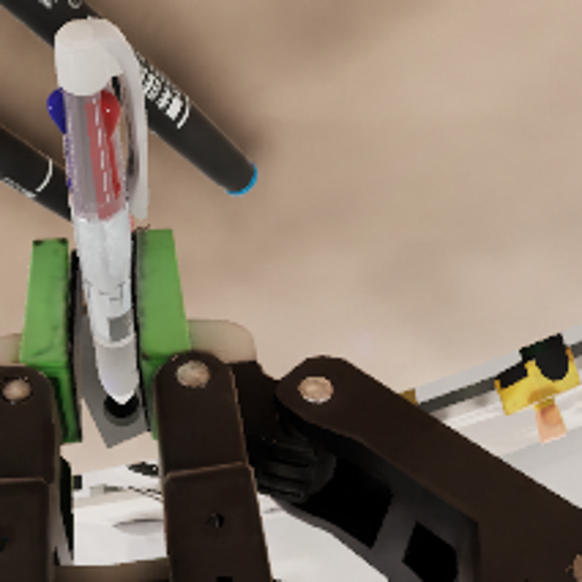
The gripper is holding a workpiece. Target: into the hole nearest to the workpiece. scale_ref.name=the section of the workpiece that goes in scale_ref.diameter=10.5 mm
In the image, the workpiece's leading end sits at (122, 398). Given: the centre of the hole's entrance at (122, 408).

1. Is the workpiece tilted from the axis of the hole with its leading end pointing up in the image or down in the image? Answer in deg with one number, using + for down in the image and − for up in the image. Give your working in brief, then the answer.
Leading end at (122, 398)
50 mm back along its center line: (114, 328)
If it were straight, that would be at (124, 423)
The difference has a component of 94.1 px up in the image
At about 4.23 px/mm, that's 94.1 / 4.23 = 22.2 mm
Its rear end leans asin(22.2 / 50) = 26° that way, so its leading end points down in the image
Answer: +26

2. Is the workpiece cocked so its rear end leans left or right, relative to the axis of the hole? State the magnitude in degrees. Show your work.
Leading end at (122, 398)
50 mm back along its center line: (114, 328)
If it were straight, that would be at (124, 423)
The difference has a component of 10.5 px left
At about 4.35 px/mm, that's 10.5 / 4.35 = 2.4 mm
Its rear end leans asin(2.4 / 50) = 3° that way, so its leading end points right
Answer: 3° left

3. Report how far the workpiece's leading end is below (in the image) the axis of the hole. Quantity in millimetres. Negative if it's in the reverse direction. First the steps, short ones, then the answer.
Leading end at (122, 398), hole at (122, 408)
Gap along the axis ≈ 2.3 mm
Pushed straight in, it lands at (122, 397)
Its miss has a component of 10.4 px up in the image
Scale that way ≈ 3.28 px/mm
Offset = 10.4 / 3.28 = 3.2 mm
Answer: -3.2
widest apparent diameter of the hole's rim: 39 px
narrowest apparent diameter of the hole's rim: 37 px
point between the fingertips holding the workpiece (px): (109, 278)
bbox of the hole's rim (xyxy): [103, 389, 141, 426]
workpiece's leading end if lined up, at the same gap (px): (122, 409)
